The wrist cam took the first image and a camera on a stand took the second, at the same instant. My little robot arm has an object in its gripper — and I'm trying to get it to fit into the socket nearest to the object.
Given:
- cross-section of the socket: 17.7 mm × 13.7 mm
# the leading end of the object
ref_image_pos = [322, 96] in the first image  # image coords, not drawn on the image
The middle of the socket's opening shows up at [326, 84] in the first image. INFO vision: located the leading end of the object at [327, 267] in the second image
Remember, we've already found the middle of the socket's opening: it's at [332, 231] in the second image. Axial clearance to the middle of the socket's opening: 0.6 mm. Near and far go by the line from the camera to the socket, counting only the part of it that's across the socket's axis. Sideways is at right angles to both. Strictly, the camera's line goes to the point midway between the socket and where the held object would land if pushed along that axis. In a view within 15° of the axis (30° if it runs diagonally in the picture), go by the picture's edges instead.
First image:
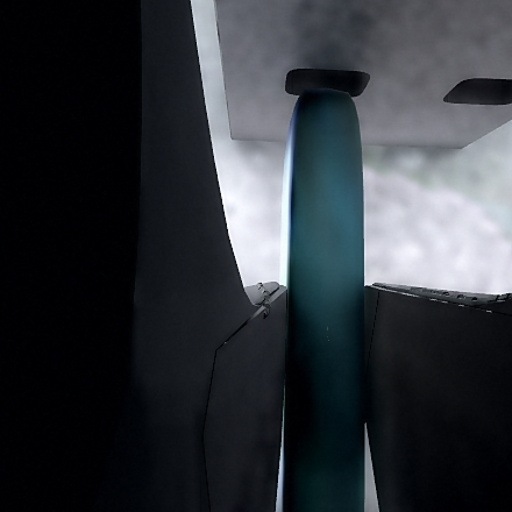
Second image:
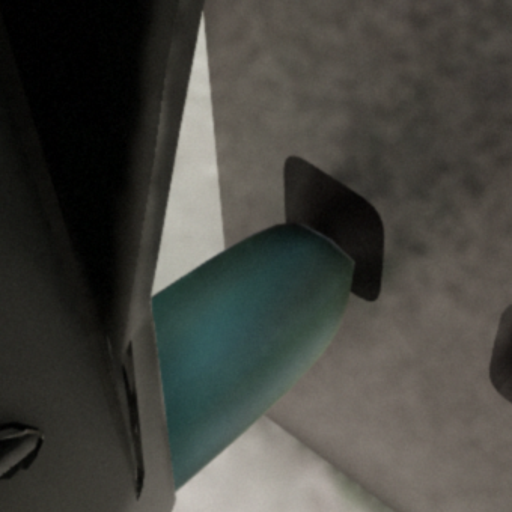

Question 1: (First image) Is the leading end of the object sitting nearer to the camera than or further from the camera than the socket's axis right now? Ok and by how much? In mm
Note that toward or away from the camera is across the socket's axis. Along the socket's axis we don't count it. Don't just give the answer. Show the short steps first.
The first image: leading end at [322, 96], socket at [326, 84]
The second image: leading end at [327, 267], socket at [332, 231]
Let g be the gap along the axis, d the offset away from the first image's camera, and s the offset to the right in the first image
s ≈ -0.6 mm
In the first image it looks 2.1 mm out along the axis: 0.97 g + 0.26 d = 2.1
In the second image it looks 2.5 mm across the axis (down is positive): 0.51 d + 0.86 s = 2.5
Solving: g = 0.6 mm, d = 5.9 mm
So: Further, 5.9 mm
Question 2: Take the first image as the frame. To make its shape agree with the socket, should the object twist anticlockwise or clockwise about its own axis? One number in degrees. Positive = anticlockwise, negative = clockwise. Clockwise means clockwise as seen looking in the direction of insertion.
4
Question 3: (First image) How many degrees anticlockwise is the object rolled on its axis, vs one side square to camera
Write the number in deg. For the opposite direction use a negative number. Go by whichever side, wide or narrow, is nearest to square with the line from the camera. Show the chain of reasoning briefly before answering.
Across its leading end, its midline runs from [297, 94] to [346, 98]
Square to the camera, that would run from [297, 95] to [347, 96]
So it's rolled about 9° clockwise
So: -9
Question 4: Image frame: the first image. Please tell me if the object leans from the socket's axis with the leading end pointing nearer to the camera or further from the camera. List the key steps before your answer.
If it were straight, the object would be seen about 76° from end-on
It's seen about 66° from end-on
Its back end leans 76 - 66 = 10° nearer to the camera, so its leading end points further from the camera
So: Further
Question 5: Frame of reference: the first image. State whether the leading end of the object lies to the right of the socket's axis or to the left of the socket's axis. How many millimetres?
Left, 0.6 mm
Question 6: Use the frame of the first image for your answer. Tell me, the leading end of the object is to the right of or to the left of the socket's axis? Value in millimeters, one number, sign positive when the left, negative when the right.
0.6
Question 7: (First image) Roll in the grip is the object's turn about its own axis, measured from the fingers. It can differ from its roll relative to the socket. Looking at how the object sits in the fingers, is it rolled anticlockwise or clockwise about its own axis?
Clockwise
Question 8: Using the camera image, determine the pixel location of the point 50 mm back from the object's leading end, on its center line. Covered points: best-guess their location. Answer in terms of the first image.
[319, 385]
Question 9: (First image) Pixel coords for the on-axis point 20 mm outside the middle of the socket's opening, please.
[324, 202]
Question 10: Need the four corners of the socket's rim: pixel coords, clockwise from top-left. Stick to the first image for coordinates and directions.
[288, 67], [375, 72], [358, 98], [282, 94]
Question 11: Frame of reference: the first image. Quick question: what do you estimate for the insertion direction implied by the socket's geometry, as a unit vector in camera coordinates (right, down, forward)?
[0.01, -1.00, 0.06]
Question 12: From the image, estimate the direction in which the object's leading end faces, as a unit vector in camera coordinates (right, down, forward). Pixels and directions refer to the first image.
[0.00, -0.97, 0.23]
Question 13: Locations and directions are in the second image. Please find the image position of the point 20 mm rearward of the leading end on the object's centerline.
[201, 366]
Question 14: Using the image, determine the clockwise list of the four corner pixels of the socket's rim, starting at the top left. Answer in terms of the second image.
[283, 144], [388, 214], [378, 311], [285, 246]
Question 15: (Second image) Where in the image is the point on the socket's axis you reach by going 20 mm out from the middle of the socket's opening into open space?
[203, 353]
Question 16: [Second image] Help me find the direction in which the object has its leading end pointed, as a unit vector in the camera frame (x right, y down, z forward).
[0.56, -0.52, 0.64]
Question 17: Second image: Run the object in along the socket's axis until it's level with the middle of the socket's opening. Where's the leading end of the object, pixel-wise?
[331, 263]
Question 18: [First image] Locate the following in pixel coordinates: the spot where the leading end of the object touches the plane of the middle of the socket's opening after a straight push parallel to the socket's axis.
[322, 92]
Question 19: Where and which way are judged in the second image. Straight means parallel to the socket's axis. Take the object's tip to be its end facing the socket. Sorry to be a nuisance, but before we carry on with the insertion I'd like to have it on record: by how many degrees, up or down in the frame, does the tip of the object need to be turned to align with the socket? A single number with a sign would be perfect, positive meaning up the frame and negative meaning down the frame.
+5°
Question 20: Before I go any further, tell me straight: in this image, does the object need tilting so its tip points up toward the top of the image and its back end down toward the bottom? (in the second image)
Yes
